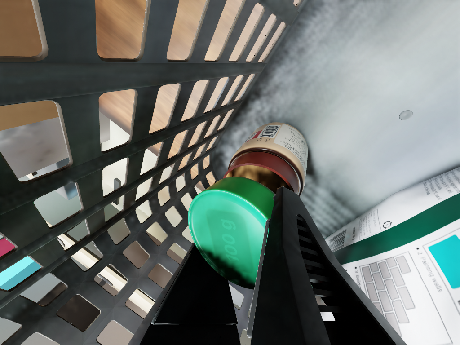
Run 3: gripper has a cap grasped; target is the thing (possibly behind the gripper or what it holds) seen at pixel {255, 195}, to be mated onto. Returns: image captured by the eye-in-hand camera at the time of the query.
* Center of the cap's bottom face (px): (244, 223)
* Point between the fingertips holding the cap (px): (239, 216)
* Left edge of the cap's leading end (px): (206, 197)
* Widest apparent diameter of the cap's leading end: 105 px
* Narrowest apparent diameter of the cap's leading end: 73 px
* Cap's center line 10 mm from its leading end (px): (236, 231)
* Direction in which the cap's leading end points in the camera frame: [0.53, -0.31, 0.79]
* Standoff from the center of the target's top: 25.8 mm
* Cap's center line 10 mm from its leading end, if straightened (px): (239, 235)
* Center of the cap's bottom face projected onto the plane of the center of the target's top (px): (255, 198)

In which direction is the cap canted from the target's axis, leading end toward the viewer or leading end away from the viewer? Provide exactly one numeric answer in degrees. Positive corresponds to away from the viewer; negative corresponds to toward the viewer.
10

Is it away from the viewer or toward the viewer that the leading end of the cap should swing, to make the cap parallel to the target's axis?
Toward

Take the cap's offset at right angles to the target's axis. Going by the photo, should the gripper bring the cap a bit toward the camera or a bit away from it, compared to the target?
A bit toward the camera, 2.9 mm.

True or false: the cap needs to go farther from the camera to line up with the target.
False

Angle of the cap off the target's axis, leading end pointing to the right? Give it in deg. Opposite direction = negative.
12
